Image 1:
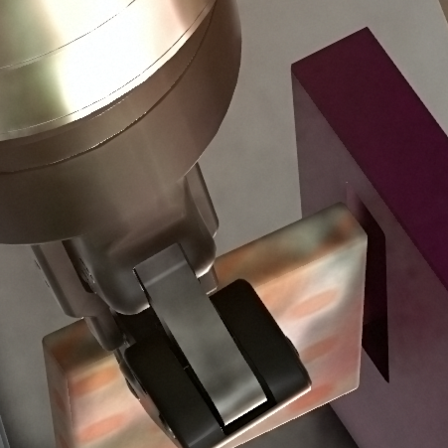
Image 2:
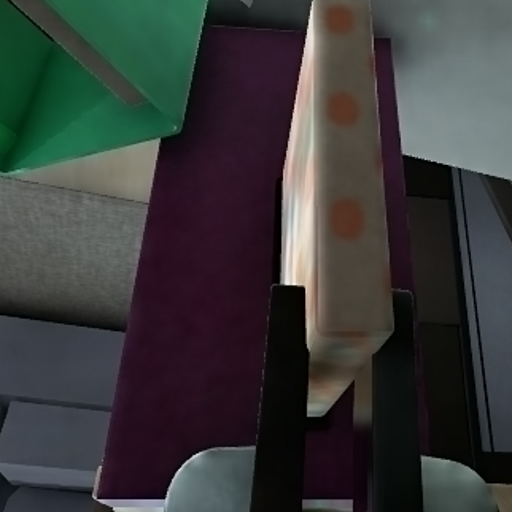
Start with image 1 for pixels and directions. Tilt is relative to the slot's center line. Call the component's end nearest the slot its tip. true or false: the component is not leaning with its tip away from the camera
false
